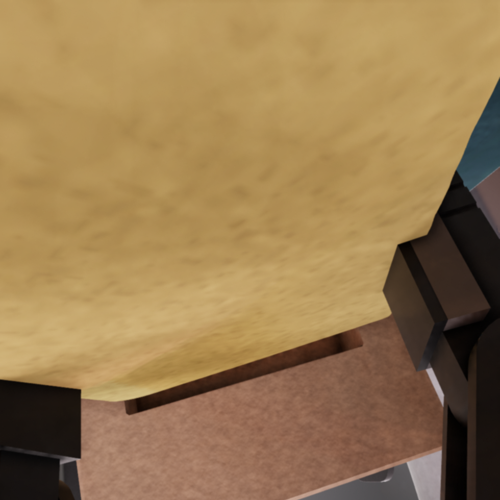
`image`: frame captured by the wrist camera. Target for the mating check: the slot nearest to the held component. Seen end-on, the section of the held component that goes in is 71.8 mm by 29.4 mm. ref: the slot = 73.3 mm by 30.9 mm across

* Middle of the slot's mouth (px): (238, 328)
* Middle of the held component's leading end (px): (241, 305)
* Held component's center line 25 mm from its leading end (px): (217, 276)
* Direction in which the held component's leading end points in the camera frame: [0.20, 0.34, 0.92]
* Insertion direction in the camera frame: [-0.04, 0.42, 0.91]
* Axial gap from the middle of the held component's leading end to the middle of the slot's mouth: 21 mm
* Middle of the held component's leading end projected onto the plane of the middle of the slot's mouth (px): (238, 328)
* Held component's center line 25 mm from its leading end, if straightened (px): (246, 266)
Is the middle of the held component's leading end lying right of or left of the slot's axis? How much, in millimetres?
0 mm
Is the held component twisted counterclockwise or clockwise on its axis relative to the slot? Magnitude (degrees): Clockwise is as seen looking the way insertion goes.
1° clockwise
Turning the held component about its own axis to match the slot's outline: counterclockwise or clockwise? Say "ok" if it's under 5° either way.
ok
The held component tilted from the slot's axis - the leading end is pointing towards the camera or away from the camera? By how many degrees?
6° away
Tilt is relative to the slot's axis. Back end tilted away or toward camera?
toward
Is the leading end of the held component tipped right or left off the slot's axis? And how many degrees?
13° right
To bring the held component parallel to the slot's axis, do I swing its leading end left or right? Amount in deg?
13° left
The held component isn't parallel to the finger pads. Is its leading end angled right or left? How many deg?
0°
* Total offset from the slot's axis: 0 mm
